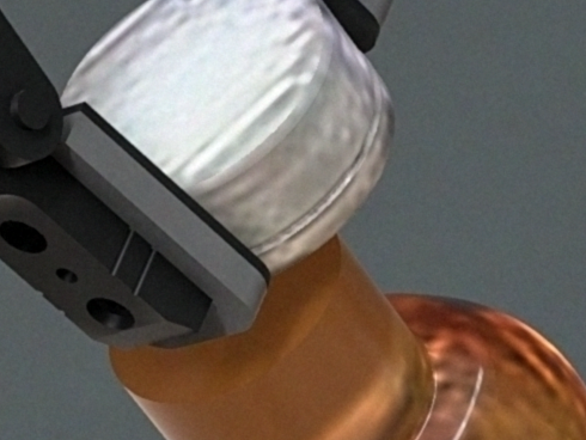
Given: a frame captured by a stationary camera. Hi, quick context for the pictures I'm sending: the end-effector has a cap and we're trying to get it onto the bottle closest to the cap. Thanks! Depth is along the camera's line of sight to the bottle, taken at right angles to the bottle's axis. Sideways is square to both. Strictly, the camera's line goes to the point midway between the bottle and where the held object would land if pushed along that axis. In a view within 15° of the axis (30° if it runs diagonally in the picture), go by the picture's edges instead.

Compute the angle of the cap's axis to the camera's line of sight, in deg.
52°
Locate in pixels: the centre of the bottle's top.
[223, 300]
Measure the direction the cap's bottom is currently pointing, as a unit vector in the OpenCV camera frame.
[0.46, 0.63, 0.62]
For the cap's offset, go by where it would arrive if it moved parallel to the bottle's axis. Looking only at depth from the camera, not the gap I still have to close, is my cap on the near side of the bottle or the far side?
It's on the far side.
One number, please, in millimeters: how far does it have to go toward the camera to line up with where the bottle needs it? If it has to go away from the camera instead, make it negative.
+6.8 mm
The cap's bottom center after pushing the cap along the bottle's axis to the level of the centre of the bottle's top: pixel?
[284, 216]
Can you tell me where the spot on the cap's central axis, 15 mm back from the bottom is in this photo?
[200, 96]
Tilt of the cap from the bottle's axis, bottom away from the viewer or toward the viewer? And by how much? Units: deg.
Away, 2°
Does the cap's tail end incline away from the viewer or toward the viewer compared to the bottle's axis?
Toward
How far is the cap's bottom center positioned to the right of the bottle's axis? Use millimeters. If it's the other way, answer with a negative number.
+12.8
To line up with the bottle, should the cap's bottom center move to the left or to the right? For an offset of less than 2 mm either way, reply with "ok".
Left
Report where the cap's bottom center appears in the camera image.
[253, 172]
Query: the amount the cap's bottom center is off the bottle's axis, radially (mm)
14.5 mm
